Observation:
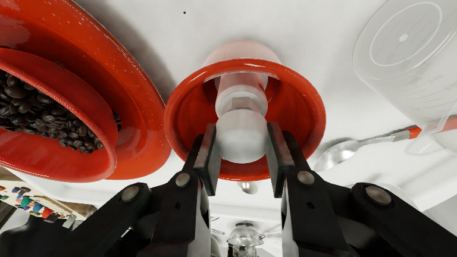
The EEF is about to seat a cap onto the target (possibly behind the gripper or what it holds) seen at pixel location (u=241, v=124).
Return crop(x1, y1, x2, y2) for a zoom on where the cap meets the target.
crop(180, 80, 280, 180)
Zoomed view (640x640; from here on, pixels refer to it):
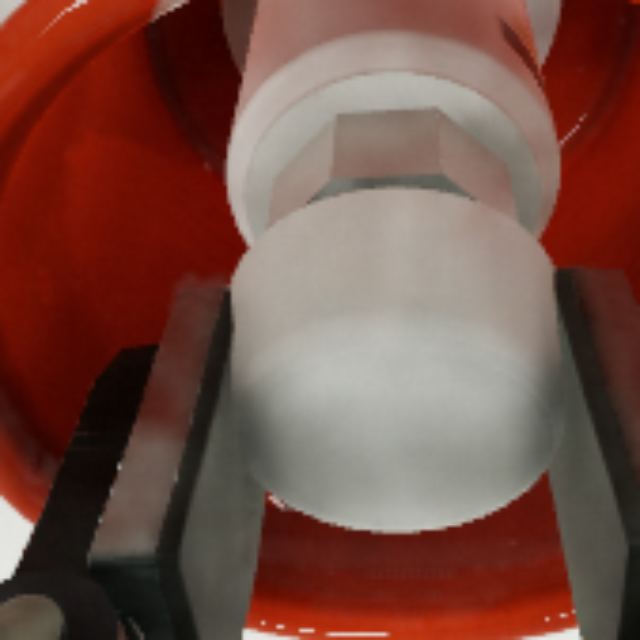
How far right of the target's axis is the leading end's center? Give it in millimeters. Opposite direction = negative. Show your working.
Leading end at (392, 315), target at (394, 282)
Gap along the axis ≈ 3.3 mm
Pushed straight on, it lands at (392, 294)
Its miss has a component of 2.7 px left
Scale that way ≈ 10.06 px/mm
Offset = 2.7 / 10.06 = 0.3 mm
Answer: -0.3
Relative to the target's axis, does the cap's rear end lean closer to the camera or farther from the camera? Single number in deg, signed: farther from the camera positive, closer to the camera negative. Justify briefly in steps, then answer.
Leading end at (392, 315)
10 mm back along its center line: (394, 396)
If it were straight, that would be at (393, 388)
The difference has a component of 8.5 px farther from the camera
At about 7.8 px/mm, that's 8.5 / 7.8 = 1.1 mm
Its rear end leans asin(1.1 / 10) = 6° that way, so its leading end points closer to the camera
Answer: 6
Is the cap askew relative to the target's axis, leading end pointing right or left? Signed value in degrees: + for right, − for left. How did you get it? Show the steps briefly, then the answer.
Leading end at (392, 315)
10 mm back along its center line: (394, 396)
If it were straight, that would be at (393, 388)
The difference has a component of 0.9 px right
At about 11.12 px/mm, that's 0.9 / 11.12 = 0.1 mm
Its rear end leans asin(0.1 / 10) = 1° that way, so its leading end points left
Answer: -1
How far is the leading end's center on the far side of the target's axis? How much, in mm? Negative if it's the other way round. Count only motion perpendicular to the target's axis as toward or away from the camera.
1.5
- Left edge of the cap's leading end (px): (230, 317)
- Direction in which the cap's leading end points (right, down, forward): [0.04, -0.73, 0.68]
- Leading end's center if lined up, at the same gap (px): (395, 303)
